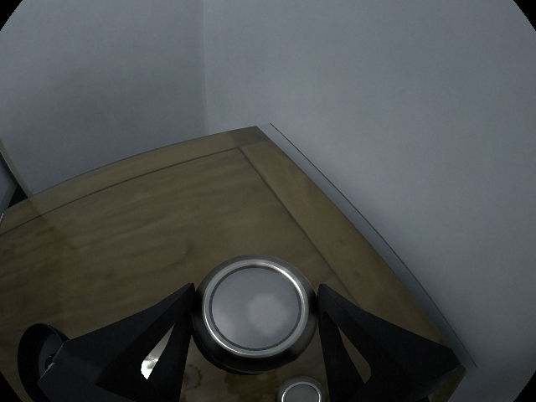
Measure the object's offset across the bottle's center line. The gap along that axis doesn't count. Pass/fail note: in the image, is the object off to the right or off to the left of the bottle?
Off to the right
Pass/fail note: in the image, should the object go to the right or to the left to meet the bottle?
To the left
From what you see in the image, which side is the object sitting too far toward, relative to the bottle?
The right
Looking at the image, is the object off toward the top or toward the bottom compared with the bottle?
It's off toward the top of the image.
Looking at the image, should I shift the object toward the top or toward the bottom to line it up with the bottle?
Shift it toward the bottom of the image.
